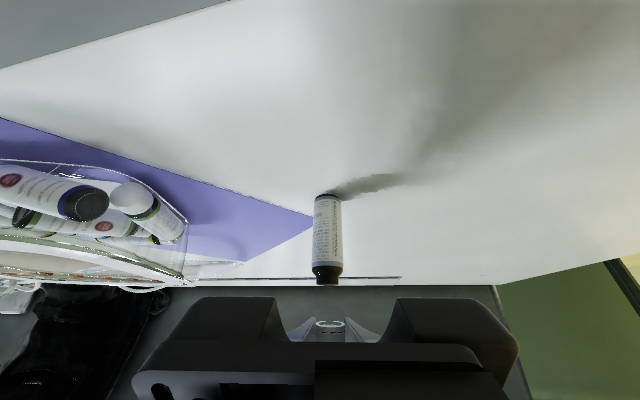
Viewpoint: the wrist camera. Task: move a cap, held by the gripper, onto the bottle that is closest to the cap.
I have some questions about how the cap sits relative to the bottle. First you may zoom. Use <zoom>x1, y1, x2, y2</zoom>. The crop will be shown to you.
<zoom>280, 240, 390, 350</zoom>
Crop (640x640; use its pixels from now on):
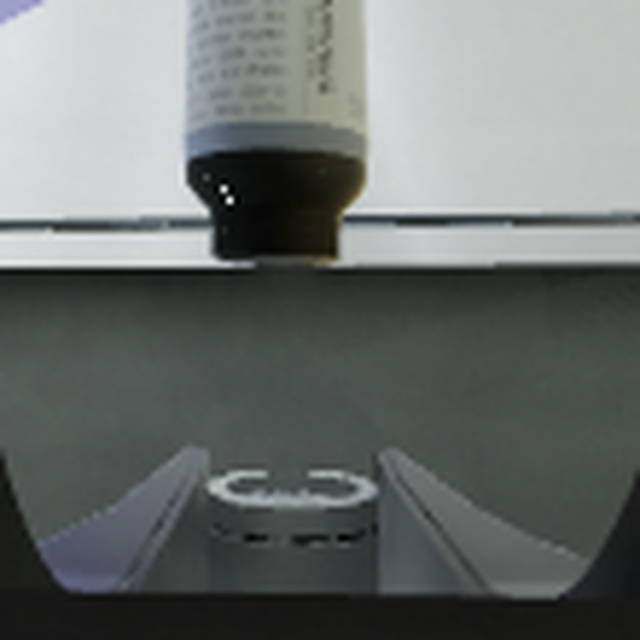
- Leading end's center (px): (292, 486)
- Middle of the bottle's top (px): (276, 257)
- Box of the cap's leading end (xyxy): [205, 469, 380, 507]
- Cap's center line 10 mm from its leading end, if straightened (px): (293, 586)
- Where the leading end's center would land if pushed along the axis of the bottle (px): (291, 270)
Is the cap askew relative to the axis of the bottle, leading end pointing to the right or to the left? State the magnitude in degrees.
0.4° left
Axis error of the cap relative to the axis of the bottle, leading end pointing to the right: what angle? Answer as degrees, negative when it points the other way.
-0.4
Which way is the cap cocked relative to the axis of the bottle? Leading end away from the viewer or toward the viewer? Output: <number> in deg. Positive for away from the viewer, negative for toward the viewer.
-8.6
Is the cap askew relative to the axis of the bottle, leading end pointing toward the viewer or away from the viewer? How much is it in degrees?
8.6° toward
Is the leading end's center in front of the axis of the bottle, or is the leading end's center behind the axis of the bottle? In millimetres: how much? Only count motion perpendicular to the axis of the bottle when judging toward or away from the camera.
Unclear from this view: probably between 7.0 mm behind and 30.0 mm behind. I'd look again from closer, or from another side.
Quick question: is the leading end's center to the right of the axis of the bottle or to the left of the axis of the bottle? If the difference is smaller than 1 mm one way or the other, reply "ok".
Right
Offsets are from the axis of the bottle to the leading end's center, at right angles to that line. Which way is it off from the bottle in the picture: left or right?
Right
